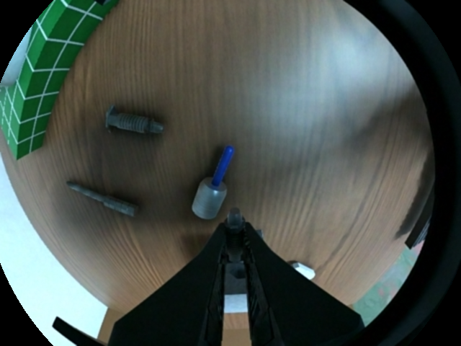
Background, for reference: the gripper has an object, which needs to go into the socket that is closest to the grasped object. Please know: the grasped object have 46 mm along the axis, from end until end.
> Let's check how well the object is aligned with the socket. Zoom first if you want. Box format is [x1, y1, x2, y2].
[170, 180, 300, 310]
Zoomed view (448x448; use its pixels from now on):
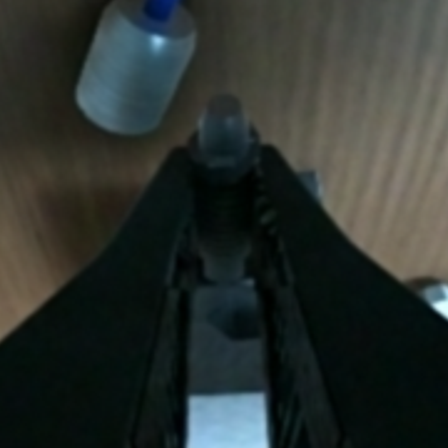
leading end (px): (223, 264)
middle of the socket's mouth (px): (258, 315)
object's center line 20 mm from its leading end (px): (223, 210)
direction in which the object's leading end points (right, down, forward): [0.02, 0.82, 0.56]
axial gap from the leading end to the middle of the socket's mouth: 21 mm
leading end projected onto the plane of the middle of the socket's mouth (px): (231, 317)

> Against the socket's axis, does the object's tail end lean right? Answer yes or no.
yes

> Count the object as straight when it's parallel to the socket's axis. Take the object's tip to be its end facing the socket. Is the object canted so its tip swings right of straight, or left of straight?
Left

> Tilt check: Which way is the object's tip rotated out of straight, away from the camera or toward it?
The tip is rotated 9° away from the camera.

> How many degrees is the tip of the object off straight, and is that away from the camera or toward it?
9°, away from the camera

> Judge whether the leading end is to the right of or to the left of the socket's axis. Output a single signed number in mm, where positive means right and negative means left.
-6
